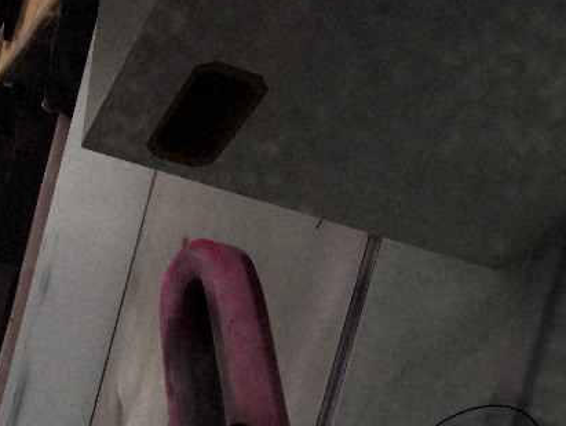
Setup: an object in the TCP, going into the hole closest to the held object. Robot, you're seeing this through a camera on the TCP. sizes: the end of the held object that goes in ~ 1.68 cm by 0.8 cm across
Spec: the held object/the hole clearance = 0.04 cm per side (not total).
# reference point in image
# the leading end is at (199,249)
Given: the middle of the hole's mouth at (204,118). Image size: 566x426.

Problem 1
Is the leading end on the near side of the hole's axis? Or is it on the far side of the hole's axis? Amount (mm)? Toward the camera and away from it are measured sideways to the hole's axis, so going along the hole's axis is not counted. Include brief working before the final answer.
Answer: Leading end at (199,249), hole at (204,118)
Gap along the axis ≈ 16.0 mm
Pushed straight in, it lands at (204,154)
Its miss has a component of 36.0 px to the far side
Scale that way ≈ 4.62 px/mm
Offset = 36.0 / 4.62 = 7.8 mm
Answer: Far side, 7.8 mm
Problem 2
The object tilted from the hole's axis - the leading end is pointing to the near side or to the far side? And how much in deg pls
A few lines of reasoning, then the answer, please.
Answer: If it were straight, the object would be seen about 58° from end-on
It's seen about 58° from end-on
Its tail end leans 58 - 58 = 0°
Answer: 0 degrees
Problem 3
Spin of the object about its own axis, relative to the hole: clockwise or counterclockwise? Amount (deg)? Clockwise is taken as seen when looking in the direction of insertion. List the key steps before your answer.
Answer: Across its leading end, its midline runs from (176,243) to (222,254)
Matched to the hole, that would run from (173,246) to (224,252)
So it's rolled about 10° clockwise
Answer: Clockwise, 10 degrees
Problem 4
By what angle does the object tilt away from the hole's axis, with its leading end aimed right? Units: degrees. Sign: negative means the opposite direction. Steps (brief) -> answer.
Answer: Leading end at (199,249)
20 mm back along its center line: (222,381)
If it were straight, that would be at (192,382)
The difference has a component of 30.2 px right
At about 7.86 px/mm, that's 30.2 / 7.86 = 3.8 mm
Its tail end leans asin(3.8 / 20) = 11° that way, so its leading end points left
Answer: -11
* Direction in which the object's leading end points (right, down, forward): [-0.11, -0.90, 0.43]
